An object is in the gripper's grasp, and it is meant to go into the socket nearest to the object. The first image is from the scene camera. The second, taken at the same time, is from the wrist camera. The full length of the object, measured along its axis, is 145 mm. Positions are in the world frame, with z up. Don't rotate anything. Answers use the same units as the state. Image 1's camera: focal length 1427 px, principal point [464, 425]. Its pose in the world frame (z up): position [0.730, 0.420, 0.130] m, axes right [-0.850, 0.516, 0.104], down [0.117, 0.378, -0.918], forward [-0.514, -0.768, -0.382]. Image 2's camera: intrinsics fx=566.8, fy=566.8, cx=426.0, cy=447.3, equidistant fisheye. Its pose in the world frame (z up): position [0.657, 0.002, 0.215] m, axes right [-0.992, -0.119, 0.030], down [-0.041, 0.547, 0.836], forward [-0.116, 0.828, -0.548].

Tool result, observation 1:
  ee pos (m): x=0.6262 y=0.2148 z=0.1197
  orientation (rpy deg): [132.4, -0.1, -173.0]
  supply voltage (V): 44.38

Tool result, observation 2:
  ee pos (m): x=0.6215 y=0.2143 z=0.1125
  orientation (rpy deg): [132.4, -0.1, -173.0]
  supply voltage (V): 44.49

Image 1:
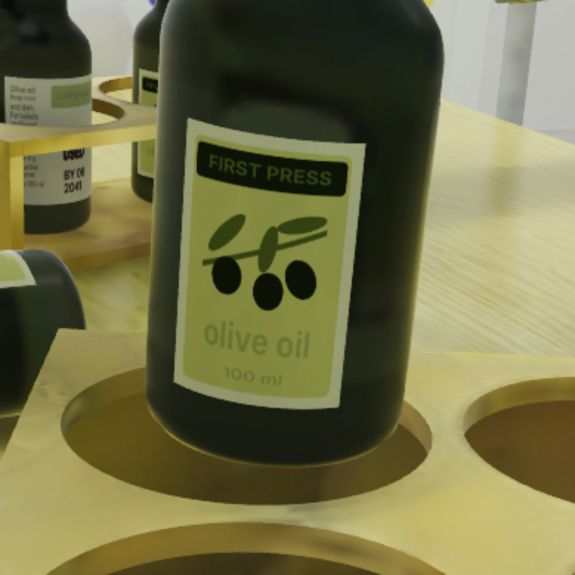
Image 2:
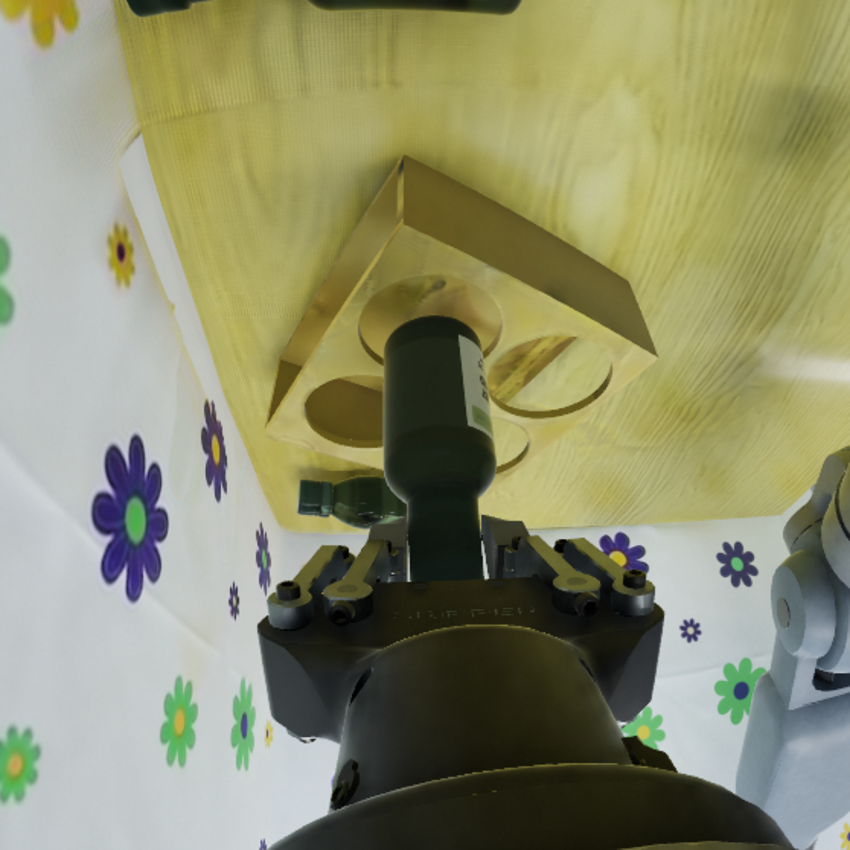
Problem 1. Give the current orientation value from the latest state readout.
[132.4, -0.1, -173.0]
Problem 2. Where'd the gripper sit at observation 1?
x=0.6262 y=0.2148 z=0.1197
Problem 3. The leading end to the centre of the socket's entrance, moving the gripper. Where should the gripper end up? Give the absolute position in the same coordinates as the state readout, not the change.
x=0.6231 y=0.2077 z=0.1097
